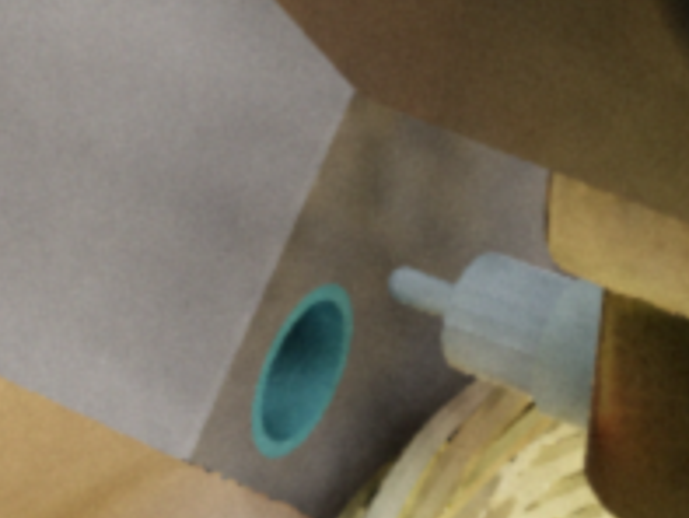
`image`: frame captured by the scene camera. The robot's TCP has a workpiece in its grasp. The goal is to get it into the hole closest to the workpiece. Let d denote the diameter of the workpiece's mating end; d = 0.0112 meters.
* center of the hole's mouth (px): (303, 371)
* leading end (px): (390, 279)
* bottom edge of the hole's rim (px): (275, 442)
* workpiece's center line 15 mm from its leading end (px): (552, 339)
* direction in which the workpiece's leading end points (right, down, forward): [-0.83, -0.38, 0.41]
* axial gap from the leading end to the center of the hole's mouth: 4 mm
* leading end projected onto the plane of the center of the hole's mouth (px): (343, 259)
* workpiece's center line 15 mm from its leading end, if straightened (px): (558, 349)
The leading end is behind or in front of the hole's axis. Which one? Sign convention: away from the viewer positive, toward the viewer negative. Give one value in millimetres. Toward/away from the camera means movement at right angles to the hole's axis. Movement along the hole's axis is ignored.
-1
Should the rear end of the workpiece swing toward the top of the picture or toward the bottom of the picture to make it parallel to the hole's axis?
down
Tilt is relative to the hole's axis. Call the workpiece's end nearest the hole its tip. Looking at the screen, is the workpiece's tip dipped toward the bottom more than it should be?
Yes
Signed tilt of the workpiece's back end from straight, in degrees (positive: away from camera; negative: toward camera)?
-7°
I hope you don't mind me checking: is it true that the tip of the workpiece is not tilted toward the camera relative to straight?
Yes
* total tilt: 7 deg
